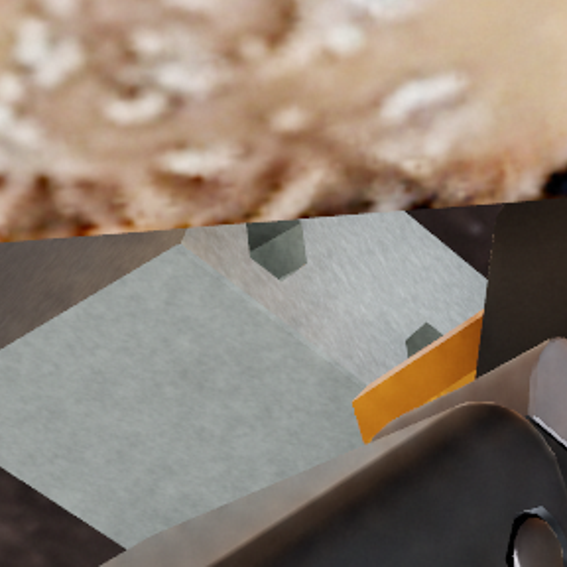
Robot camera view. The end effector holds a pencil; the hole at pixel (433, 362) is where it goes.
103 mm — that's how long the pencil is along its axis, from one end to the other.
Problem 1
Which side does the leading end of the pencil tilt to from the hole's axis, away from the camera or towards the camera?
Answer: Towards
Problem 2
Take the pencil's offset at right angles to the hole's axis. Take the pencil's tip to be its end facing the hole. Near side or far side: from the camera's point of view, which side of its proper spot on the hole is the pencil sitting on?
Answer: Near side
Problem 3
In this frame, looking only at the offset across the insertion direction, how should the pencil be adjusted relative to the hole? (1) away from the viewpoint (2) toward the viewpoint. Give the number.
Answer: 1
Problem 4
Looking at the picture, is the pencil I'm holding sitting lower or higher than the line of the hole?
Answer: lower
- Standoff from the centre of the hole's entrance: 11.6 mm
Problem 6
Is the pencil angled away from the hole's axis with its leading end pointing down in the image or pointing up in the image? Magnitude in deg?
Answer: 7° down
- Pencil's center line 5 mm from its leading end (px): x=420, y=398
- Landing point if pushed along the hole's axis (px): x=297, y=463
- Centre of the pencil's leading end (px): x=379, y=424
